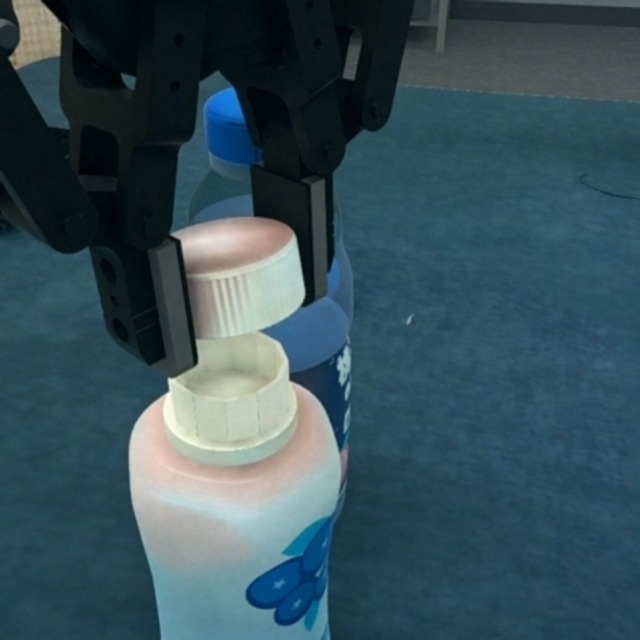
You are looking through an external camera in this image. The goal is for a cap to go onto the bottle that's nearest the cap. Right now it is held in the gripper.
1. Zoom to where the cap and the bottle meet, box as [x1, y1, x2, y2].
[110, 190, 360, 440]
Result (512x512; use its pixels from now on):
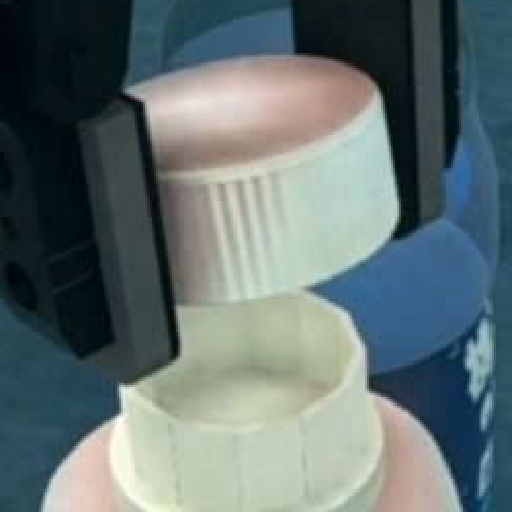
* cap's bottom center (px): (247, 235)
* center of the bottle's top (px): (240, 353)
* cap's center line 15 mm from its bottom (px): (226, 128)
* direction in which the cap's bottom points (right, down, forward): [0.13, 0.89, 0.44]
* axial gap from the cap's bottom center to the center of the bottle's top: 20.8 mm
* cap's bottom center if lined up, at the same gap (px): (230, 227)
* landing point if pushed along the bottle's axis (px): (257, 361)
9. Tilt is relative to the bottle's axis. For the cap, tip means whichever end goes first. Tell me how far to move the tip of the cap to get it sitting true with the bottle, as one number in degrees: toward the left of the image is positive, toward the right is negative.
6.4°
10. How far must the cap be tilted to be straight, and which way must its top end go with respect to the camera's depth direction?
9.6 degrees, top end toward the camera
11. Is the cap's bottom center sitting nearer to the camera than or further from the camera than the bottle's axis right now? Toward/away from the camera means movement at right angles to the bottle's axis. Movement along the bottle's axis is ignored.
nearer
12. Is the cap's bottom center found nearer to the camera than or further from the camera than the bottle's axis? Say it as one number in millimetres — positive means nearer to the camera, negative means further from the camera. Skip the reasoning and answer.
2.0
